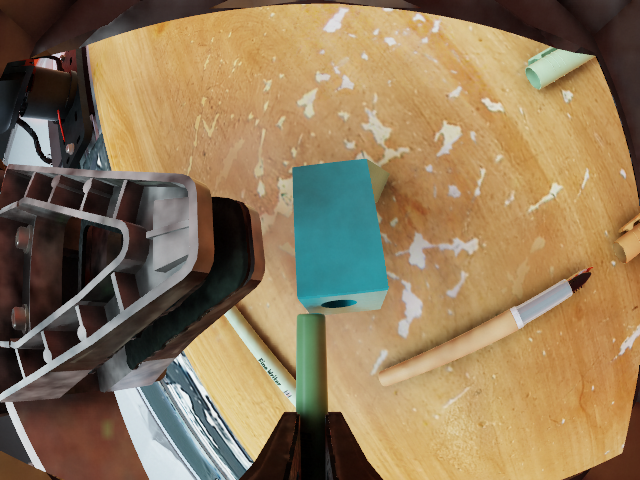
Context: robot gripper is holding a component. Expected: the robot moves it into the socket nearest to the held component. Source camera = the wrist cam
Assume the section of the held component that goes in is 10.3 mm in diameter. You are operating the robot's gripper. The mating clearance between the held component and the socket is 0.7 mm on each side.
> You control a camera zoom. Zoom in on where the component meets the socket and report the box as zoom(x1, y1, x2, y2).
zoom(210, 280, 370, 440)
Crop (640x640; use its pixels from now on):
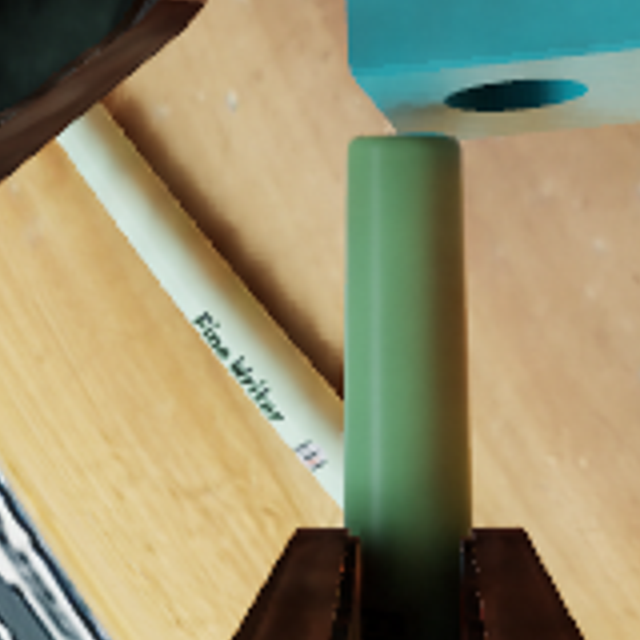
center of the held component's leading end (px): (404, 134)
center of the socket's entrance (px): (515, 96)
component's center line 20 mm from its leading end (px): (406, 378)
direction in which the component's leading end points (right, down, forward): [-0.01, -0.96, 0.27]
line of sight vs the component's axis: 88°
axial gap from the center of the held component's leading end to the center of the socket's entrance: 2.1 mm
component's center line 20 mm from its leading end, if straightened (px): (421, 381)
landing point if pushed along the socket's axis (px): (402, 109)

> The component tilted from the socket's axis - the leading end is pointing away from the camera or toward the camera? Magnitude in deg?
9° toward

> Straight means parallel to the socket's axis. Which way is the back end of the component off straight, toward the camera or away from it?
Away from the camera, by 9°.

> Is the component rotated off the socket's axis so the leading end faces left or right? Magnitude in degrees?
4° right

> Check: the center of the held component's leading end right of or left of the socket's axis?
left

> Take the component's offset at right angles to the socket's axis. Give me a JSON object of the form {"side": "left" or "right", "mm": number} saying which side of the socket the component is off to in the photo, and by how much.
{"side": "left", "mm": 9.1}
